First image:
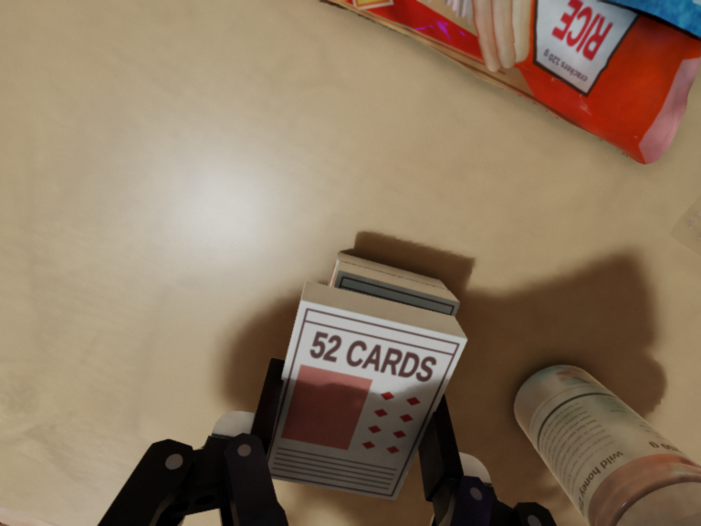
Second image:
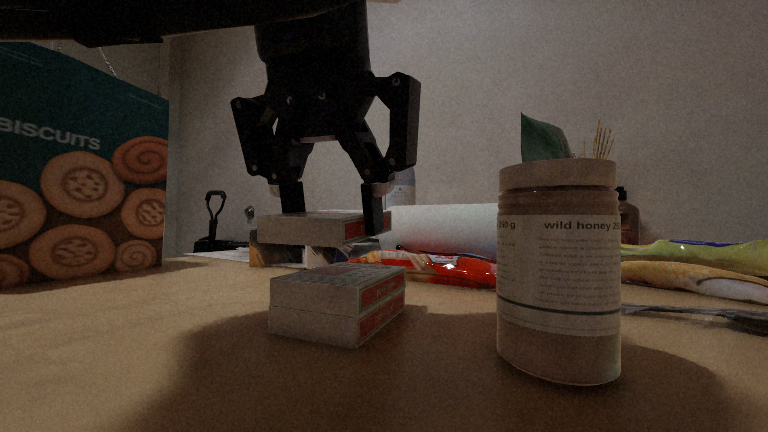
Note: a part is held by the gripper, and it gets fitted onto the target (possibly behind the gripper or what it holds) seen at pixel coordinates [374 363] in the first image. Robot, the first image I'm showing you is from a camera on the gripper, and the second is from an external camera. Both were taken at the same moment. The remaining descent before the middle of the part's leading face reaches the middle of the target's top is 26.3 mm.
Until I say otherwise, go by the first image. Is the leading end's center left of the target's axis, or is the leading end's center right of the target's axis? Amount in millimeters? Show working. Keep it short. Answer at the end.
Leading end at (353, 384), target at (374, 363)
Gap along the axis ≈ 26.3 mm
Pushed straight on, it lands at (351, 354)
Its miss has a component of 22.1 px left
Scale that way ≈ 1.89 px/mm
Offset = 22.1 / 1.89 = 11.7 mm
Answer: 11.7 mm left
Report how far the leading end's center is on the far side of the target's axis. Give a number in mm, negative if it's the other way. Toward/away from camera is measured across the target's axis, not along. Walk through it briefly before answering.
The first image: leading end at (353, 384), target at (374, 363)
The second image: leading end at (333, 236), target at (346, 271)
Let g be the gap along the axis, d the offset away from the first image's camera, and s the offset to the right in the first image
s ≈ -11.7 mm
In the first image it looks 7.2 mm out along the axis: 0.52 g + 0.85 d + 0.05 s = 7.2
In the second image it looks 27.3 mm out along the axis: 0.99 g - 0.16 d - 0.02 s = 27.3
Solving: g = 26.2 mm, d = -6.9 mm
Answer: -6.9
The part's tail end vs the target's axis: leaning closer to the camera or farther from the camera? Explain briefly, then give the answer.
If it were straight, the part would be seen about 34° from end-on
It's seen about 39° from end-on
Its tail end leans 39 - 34 = 5° farther from the camera, so its leading end points closer to the camera
Answer: Farther
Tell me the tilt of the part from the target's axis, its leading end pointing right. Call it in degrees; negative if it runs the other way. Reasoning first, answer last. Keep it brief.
Leading end at (353, 384)
10 mm back along its center line: (353, 399)
If it were straight, that would be at (353, 397)
The difference has a component of 0.5 px left
At about 2.32 px/mm, that's 0.5 / 2.32 = 0.2 mm
Its tail end leans asin(0.2 / 10) = 1° that way, so its leading end points right
Answer: +1
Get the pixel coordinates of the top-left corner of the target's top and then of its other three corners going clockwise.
(338, 268), (461, 302), (405, 445), (293, 420)
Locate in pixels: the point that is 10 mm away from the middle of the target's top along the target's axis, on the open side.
(376, 374)
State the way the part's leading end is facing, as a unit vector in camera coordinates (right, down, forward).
[-0.02, -0.35, 0.94]
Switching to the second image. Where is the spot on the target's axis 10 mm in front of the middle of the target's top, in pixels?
(346, 258)
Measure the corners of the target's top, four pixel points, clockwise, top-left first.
(268, 277), (339, 261), (406, 266), (357, 287)
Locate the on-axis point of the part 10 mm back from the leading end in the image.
(332, 223)
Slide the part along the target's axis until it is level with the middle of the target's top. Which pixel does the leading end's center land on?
(332, 269)
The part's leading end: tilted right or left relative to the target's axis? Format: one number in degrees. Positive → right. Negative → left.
+2
